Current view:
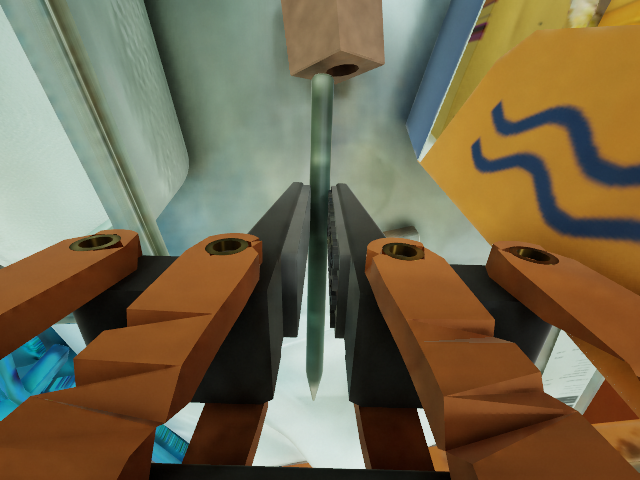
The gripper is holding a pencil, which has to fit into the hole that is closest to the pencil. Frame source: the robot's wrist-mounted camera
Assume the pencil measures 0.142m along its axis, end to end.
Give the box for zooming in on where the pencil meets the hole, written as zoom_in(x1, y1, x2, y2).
zoom_in(250, 20, 390, 160)
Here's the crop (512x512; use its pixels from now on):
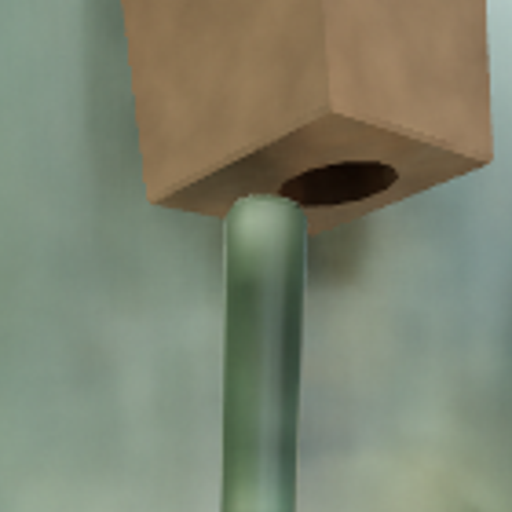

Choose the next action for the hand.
Swing the pencil's tail end 8° right, pivoting on its leading end. Move the pencil 7.5 mm right and 9.3 mm to the far side. Then slide it straight in.
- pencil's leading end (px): (266, 207)
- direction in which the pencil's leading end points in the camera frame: [0.03, -0.97, -0.23]
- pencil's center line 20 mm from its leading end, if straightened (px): (287, 418)
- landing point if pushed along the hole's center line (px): (262, 164)
